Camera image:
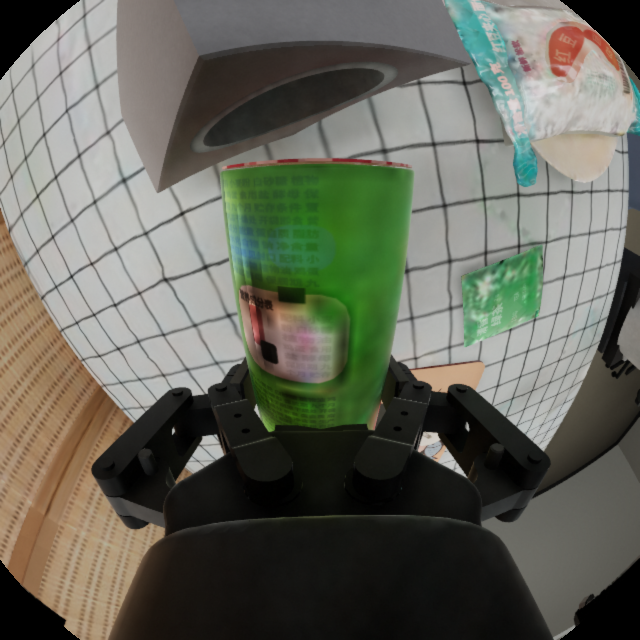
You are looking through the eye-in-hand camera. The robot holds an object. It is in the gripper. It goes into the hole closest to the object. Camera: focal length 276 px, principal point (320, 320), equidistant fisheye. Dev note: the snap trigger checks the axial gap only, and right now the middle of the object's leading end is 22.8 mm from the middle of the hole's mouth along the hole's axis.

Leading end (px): (317, 160)
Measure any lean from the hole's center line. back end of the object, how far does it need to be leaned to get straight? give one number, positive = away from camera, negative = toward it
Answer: +2°
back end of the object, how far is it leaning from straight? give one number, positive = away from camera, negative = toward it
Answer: -2°
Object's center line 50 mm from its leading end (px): (318, 286)
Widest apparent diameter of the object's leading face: 190 px
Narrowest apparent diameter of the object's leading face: 9 px
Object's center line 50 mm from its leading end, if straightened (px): (361, 278)
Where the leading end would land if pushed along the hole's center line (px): (293, 104)
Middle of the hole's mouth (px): (293, 107)
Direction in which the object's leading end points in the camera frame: [-0.01, -0.85, -0.53]
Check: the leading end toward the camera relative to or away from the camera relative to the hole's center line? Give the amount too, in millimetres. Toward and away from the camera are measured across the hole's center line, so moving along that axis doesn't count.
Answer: Toward, 5 mm
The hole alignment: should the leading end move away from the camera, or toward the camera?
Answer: Away
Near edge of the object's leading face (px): (318, 158)
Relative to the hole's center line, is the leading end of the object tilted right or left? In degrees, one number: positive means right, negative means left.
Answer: 21
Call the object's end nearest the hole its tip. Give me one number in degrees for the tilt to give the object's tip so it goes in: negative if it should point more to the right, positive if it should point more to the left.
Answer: +21°
